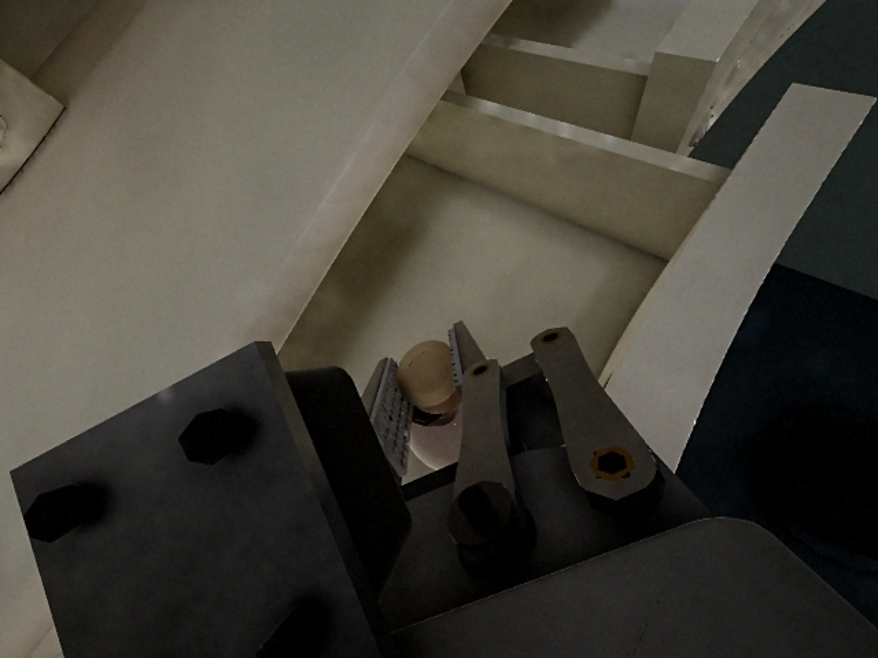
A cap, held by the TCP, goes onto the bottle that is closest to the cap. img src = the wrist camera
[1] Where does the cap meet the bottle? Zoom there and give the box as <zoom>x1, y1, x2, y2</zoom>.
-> <zoom>360, 290, 520, 450</zoom>
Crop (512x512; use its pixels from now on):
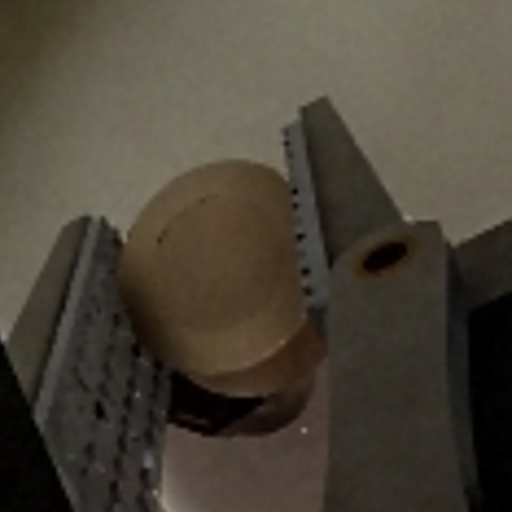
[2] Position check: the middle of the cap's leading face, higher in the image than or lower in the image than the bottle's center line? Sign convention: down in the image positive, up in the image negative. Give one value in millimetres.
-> -11
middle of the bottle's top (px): (202, 353)
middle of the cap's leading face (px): (253, 293)
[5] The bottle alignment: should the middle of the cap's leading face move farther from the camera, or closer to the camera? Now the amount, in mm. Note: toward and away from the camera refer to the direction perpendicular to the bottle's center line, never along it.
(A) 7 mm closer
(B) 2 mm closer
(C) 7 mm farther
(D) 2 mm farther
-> C
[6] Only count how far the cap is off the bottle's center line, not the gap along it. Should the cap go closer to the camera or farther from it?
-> Farther
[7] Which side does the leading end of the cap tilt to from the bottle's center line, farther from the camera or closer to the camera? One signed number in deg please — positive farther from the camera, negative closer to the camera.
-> -5
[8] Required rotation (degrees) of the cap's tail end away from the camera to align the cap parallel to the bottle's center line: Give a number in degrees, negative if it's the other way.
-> -5
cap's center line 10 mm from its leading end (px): (229, 271)
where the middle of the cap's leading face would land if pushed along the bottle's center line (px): (269, 301)
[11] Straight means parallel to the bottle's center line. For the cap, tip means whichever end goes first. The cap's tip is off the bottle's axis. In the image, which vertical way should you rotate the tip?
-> Up
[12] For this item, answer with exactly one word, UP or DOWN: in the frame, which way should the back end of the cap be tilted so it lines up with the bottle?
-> DOWN
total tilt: 8°
